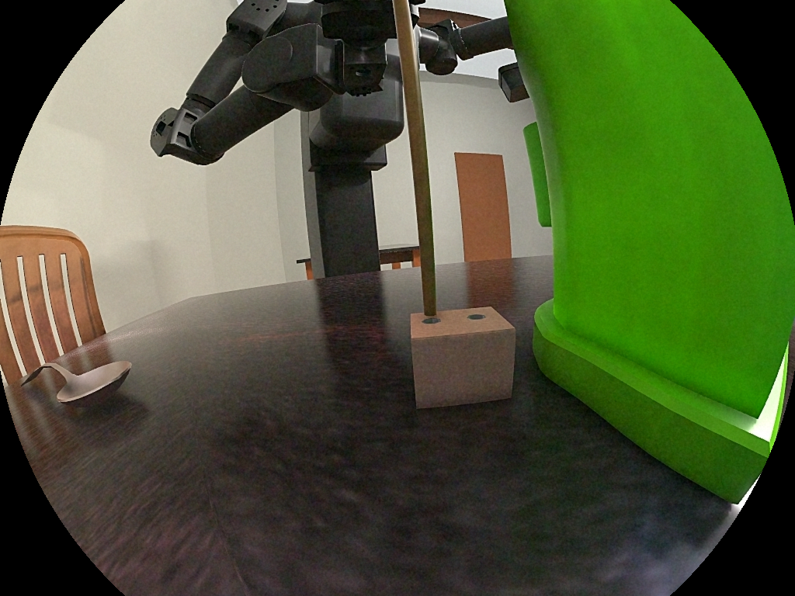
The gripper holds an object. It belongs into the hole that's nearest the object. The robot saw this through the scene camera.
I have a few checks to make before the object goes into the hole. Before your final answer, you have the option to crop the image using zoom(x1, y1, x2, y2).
zoom(380, 240, 480, 340)
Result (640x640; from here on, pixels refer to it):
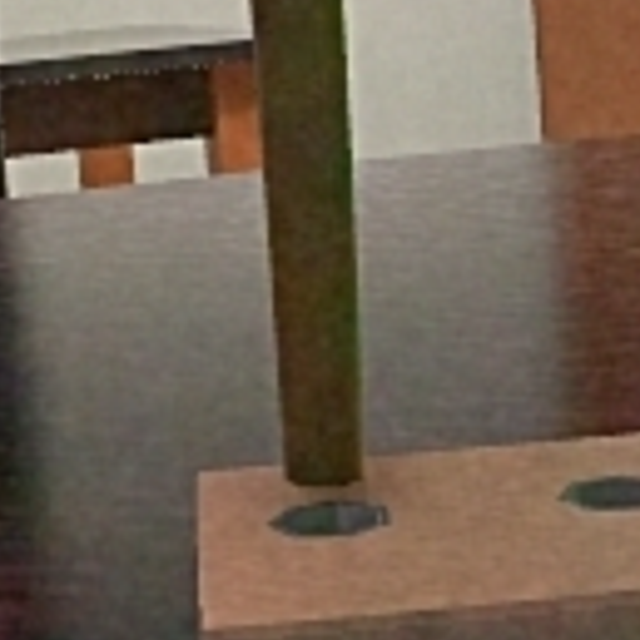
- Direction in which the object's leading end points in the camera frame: [0.08, 0.97, 0.21]
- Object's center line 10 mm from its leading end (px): (316, 298)
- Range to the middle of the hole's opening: 9.4 cm

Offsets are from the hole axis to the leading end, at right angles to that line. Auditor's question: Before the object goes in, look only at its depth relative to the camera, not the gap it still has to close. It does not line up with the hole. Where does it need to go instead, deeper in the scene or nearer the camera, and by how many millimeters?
Nearer the camera, 5.1 mm

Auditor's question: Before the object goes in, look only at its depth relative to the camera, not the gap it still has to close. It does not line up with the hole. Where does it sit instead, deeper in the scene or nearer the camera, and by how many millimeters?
Deeper in the scene, 5.1 mm
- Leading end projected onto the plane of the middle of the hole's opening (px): (327, 492)

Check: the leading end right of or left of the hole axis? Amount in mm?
0.1 mm left
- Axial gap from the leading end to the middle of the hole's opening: 0.9 mm
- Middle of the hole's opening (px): (330, 519)
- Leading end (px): (326, 476)
